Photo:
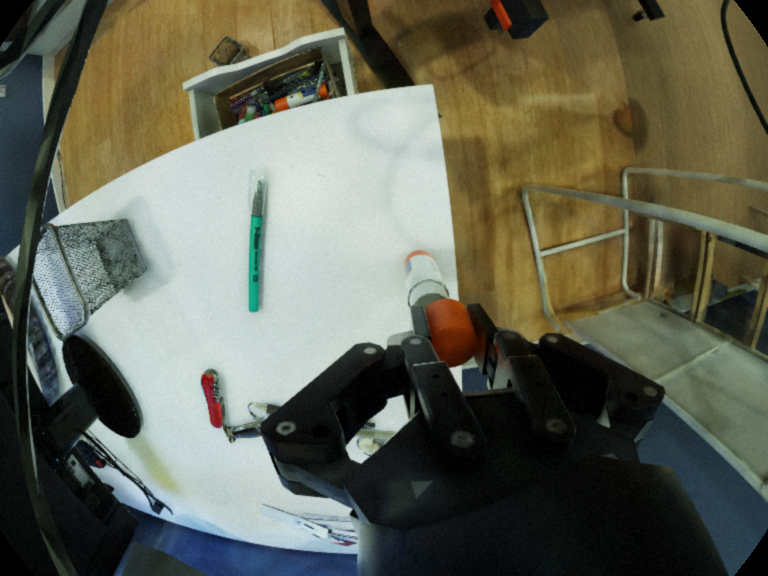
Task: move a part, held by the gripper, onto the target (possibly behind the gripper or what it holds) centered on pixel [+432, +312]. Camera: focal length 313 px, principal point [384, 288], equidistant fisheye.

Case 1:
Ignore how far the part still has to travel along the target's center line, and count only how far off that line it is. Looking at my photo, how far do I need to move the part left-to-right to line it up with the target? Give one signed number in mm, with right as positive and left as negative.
-5 mm
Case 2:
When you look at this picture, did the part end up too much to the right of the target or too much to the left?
right
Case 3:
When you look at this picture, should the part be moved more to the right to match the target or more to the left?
left
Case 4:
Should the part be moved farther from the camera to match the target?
No
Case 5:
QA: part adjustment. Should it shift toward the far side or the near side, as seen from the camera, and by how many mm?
Near side, 2 mm
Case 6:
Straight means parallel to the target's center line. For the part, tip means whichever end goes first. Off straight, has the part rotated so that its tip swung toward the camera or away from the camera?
Toward the camera
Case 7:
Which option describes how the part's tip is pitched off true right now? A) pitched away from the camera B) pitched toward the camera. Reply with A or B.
B
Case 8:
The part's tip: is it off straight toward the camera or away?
Toward, by 7.6°.
